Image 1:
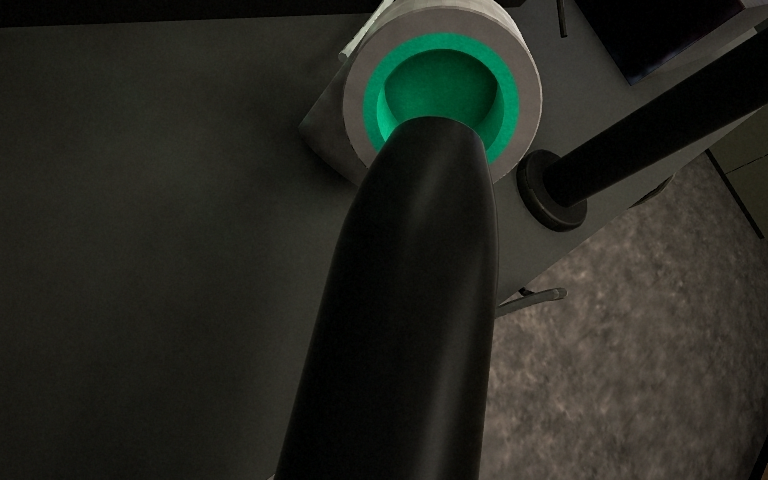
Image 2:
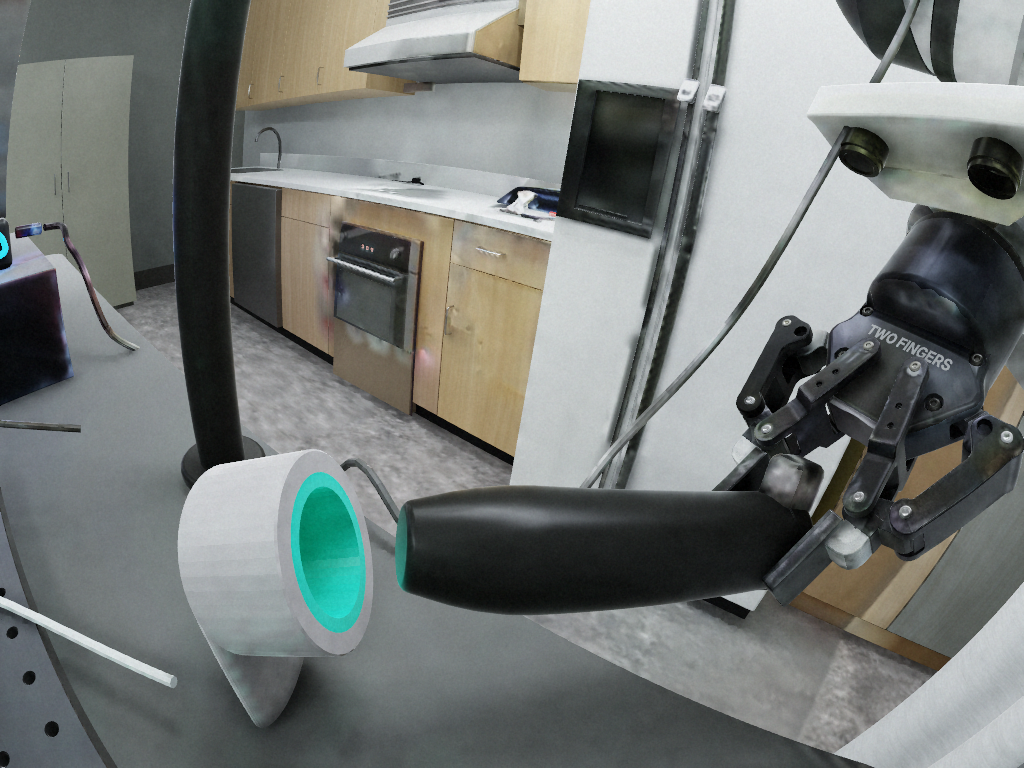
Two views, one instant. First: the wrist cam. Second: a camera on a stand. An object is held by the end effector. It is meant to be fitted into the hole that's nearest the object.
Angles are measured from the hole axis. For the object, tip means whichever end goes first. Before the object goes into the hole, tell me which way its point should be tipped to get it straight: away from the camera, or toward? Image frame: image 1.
Away

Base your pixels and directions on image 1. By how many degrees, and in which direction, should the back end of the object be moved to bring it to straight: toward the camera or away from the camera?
28°, toward the camera

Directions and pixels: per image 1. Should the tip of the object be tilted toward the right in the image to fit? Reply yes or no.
no
